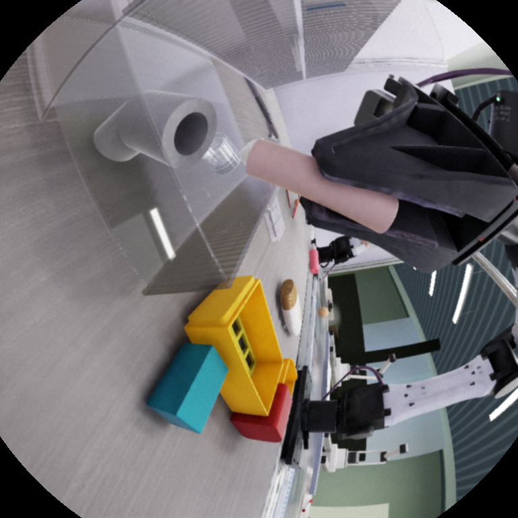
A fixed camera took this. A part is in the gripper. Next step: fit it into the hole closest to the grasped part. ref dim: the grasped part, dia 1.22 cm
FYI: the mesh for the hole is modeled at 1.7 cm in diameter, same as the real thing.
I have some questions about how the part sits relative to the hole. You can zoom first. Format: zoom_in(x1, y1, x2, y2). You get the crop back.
zoom_in(110, 20, 390, 300)
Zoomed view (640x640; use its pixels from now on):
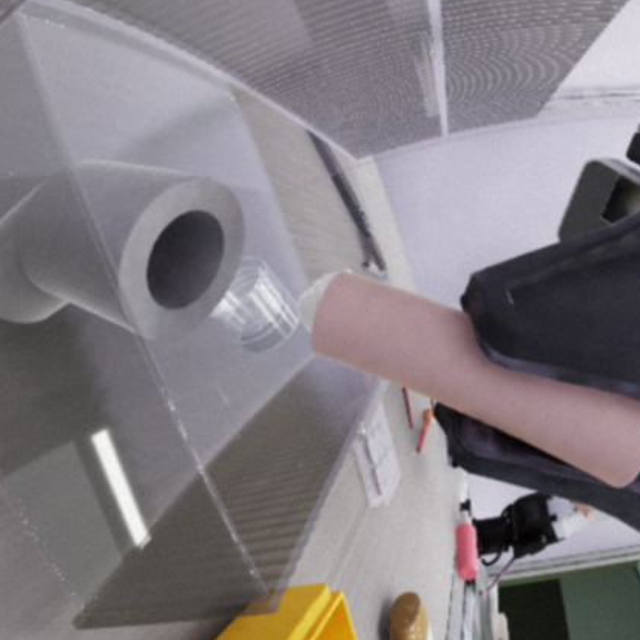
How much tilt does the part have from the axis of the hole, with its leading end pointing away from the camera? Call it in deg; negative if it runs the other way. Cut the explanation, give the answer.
-6
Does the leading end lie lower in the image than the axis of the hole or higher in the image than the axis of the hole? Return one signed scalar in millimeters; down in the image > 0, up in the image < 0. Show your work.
Leading end at (331, 312), hole at (187, 260)
Gap along the axis ≈ 27.0 mm
Pushed straight in, it lands at (188, 257)
Its miss has a component of 3.2 px up in the image
Scale that way ≈ 6.2 px/mm
Offset = 3.2 / 6.2 = 0.5 mm
So: -0.5
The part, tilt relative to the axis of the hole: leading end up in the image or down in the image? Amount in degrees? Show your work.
Leading end at (331, 312)
30 mm back along its center line: (544, 399)
If it were straight, that would be at (537, 418)
The difference has a component of 21.0 px up in the image
At about 7.81 px/mm, that's 21.0 / 7.81 = 2.7 mm
Its tail end leans asin(2.7 / 30) = 5° that way, so its leading end points down in the image
So: down, 5°
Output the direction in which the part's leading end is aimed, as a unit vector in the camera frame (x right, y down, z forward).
[-0.90, -0.41, 0.12]
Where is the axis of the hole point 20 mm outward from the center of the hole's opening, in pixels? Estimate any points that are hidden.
(288, 298)
